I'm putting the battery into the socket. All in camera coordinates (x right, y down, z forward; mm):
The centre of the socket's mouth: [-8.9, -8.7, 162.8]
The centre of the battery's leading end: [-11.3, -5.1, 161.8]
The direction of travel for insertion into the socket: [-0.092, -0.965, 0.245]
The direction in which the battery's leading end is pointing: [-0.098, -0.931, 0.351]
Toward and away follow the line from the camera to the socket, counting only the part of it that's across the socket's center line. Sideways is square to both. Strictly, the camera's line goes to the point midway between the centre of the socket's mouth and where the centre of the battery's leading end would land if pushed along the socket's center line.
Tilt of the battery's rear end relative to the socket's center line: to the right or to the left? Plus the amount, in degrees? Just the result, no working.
0°
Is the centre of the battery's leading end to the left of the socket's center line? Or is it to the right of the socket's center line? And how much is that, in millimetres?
2.7 mm left
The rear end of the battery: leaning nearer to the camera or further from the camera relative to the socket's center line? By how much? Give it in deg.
6° nearer
